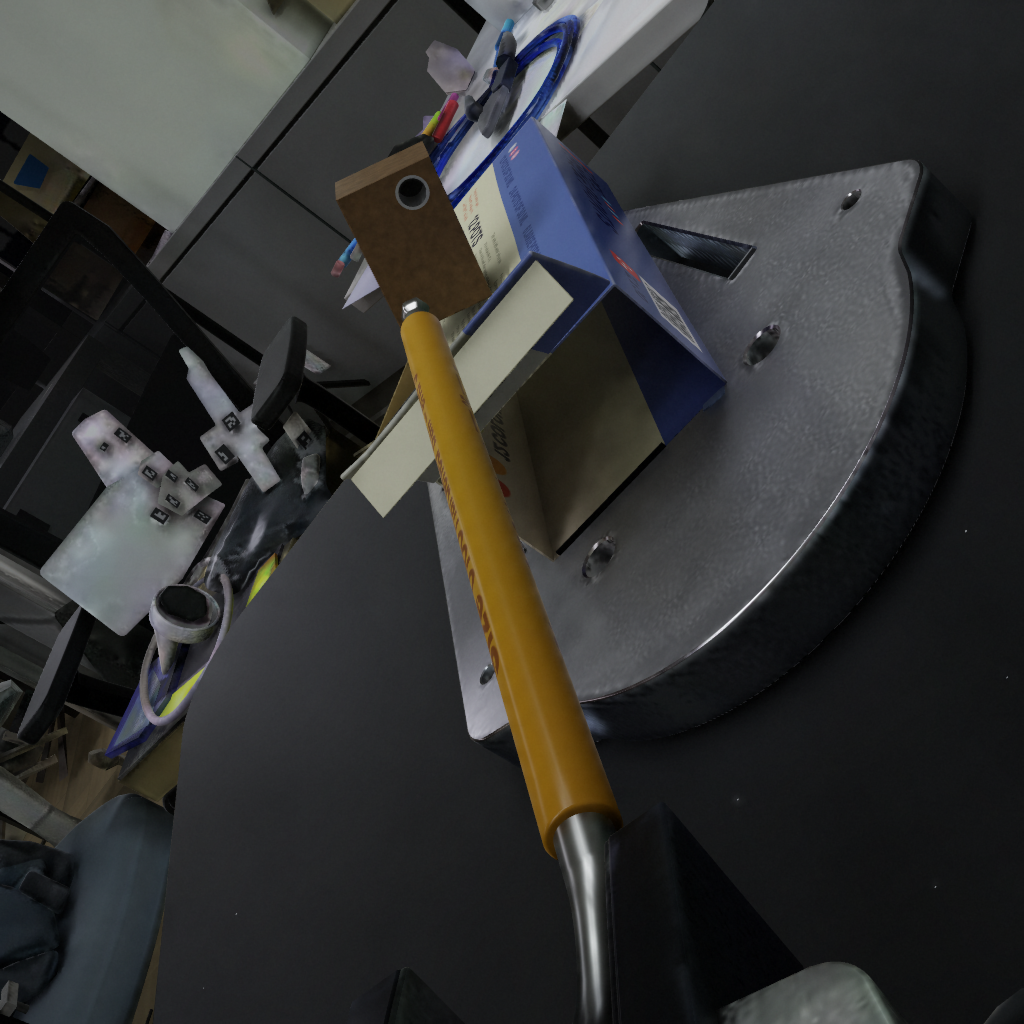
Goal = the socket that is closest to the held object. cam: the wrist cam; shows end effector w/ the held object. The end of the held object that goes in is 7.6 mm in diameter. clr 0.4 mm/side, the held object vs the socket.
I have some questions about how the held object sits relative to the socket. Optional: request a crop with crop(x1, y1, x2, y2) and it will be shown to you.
crop(150, 20, 480, 350)
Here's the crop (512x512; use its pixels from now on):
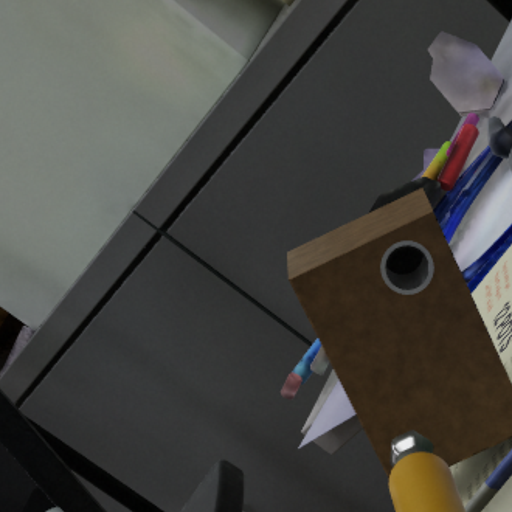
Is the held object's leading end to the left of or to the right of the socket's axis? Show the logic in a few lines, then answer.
Leading end at (409, 448), socket at (407, 267)
Gap along the axis ≈ 143.2 mm
Pushed straight in, it lands at (358, 236)
Its miss has a component of 47.4 px left
Scale that way ≈ 5.19 px/mm
Offset = 47.4 / 5.19 = 9.1 mm
So: left
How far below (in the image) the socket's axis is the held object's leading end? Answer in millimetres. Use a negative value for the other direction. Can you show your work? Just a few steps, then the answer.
Leading end at (409, 448), socket at (407, 267)
Gap along the axis ≈ 143.2 mm
Pushed straight in, it lands at (358, 236)
Its miss has a component of 32.6 px toward the top of the picture
Scale that way ≈ 5.28 px/mm
Offset = 32.6 / 5.28 = 6.2 mm
So: -6.2
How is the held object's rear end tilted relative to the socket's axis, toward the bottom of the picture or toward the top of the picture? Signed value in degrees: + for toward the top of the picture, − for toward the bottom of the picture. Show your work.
Leading end at (409, 448)
10 mm back along its center line: (419, 476)
If it were straight, that would be at (415, 471)
The difference has a component of 5.1 px toward the bottom of the picture
At about 8.12 px/mm, that's 5.1 / 8.12 = 0.6 mm
Its rear end leans asin(0.6 / 10) = 3° that way, so its leading end points toward the top of the picture
So: -3
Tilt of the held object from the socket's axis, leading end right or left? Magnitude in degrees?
left, 2°
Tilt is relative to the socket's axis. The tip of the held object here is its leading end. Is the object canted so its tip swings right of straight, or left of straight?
Left
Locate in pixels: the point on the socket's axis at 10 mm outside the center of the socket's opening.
(410, 278)
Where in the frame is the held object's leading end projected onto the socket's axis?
(483, 492)
